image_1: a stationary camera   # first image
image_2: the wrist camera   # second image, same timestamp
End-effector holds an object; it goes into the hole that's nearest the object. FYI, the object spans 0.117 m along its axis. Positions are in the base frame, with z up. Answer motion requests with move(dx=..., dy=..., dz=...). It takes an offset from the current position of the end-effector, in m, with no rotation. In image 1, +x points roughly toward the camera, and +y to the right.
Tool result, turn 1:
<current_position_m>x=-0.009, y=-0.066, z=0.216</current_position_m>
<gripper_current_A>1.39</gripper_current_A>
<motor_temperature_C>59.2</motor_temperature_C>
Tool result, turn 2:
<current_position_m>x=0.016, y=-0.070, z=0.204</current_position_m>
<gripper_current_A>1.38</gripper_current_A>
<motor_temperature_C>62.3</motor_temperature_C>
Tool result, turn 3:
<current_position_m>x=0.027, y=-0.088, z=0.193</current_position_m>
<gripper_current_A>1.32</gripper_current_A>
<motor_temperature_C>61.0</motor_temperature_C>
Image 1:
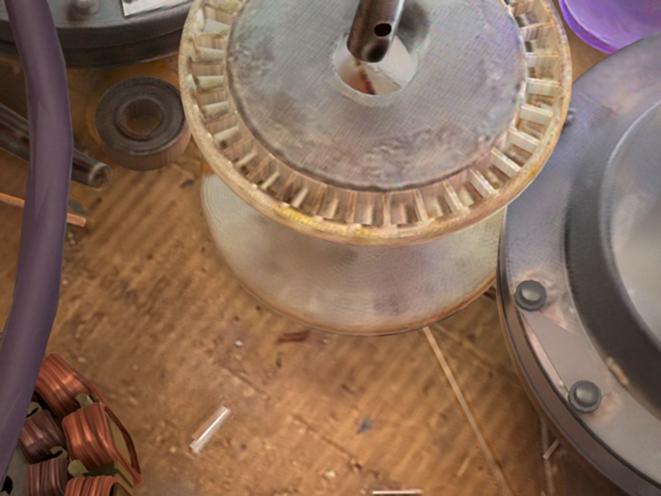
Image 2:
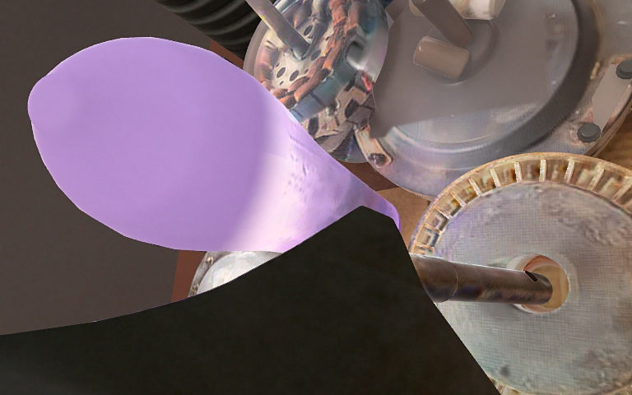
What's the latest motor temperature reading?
61.0 C

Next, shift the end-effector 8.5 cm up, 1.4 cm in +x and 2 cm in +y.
move(dx=0.014, dy=0.020, dz=0.085)
